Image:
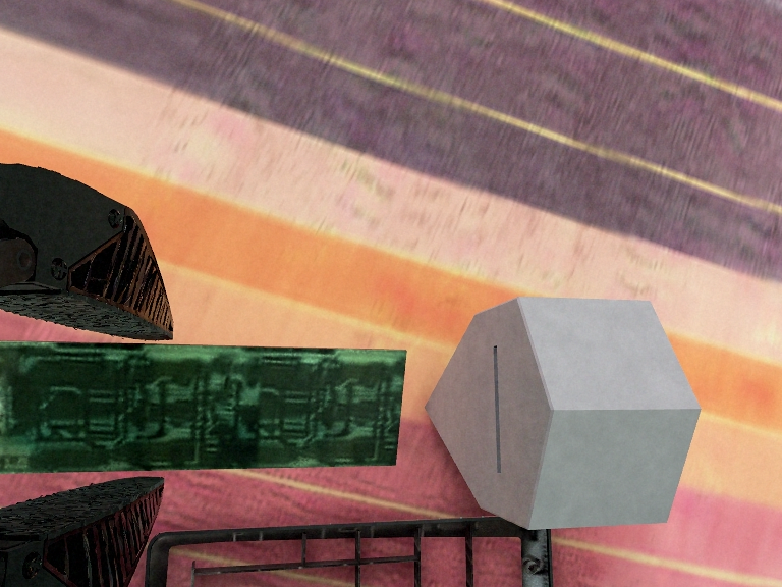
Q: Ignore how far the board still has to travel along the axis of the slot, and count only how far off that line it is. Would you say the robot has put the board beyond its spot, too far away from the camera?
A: Yes
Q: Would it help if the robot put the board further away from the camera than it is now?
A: No
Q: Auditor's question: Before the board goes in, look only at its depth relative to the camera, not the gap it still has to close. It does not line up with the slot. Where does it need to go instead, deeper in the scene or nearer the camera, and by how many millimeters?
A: Nearer the camera, 2.5 mm
